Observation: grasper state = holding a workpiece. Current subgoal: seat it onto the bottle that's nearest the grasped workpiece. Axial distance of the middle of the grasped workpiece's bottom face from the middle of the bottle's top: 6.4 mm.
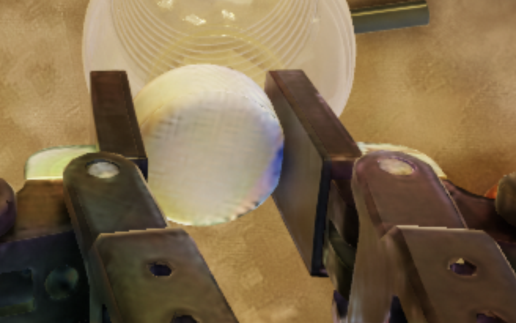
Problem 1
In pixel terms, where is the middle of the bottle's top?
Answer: (217,117)

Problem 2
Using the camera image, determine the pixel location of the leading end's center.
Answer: (197,132)

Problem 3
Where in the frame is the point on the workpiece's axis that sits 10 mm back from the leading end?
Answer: (207,161)

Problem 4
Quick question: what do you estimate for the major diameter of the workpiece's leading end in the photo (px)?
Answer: 156 px

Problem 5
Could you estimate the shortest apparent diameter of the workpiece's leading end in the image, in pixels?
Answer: 133 px

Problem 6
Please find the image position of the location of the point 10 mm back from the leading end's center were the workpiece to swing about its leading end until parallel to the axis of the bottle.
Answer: (197,153)

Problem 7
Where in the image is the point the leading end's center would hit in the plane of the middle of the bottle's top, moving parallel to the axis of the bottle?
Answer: (197,121)

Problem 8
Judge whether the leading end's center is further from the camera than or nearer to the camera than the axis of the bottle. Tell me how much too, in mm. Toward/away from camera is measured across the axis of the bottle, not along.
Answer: Further, 1 mm

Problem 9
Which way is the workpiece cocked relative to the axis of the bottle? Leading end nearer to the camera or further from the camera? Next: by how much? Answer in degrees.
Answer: Nearer, 9.6 degrees

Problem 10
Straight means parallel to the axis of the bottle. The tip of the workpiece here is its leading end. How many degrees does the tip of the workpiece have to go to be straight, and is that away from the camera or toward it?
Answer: 9.6°, away from the camera

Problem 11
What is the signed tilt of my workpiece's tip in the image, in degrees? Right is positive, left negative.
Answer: -9.5°

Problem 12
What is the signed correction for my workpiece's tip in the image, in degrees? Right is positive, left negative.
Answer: 9.5°
